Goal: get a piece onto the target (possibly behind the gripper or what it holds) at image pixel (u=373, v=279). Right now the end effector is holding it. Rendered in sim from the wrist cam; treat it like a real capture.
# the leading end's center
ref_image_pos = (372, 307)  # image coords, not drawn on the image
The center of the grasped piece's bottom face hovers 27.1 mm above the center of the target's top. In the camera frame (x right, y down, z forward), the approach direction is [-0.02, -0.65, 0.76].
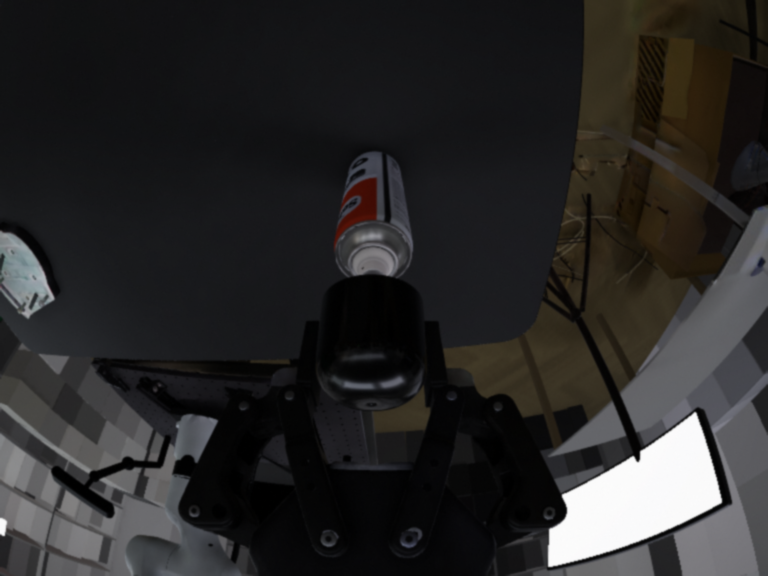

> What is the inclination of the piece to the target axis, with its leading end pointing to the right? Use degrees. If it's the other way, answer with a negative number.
0
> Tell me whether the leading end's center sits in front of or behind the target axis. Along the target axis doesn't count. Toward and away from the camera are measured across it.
In front
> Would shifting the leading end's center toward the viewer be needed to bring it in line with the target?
No
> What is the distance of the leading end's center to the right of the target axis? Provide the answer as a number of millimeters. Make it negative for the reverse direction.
-0.2
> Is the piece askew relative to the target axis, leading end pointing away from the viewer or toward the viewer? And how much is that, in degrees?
Toward, 11 degrees
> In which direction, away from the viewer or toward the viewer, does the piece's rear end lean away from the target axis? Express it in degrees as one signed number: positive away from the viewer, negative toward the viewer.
11
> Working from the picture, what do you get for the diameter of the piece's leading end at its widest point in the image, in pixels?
101 px
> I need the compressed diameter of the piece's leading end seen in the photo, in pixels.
59 px
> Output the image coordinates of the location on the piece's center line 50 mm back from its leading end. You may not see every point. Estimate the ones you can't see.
(371, 399)
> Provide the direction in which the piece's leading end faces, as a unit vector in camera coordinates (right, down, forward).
[-0.01, -0.78, 0.62]
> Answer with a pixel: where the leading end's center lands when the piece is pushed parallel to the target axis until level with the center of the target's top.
(372, 274)
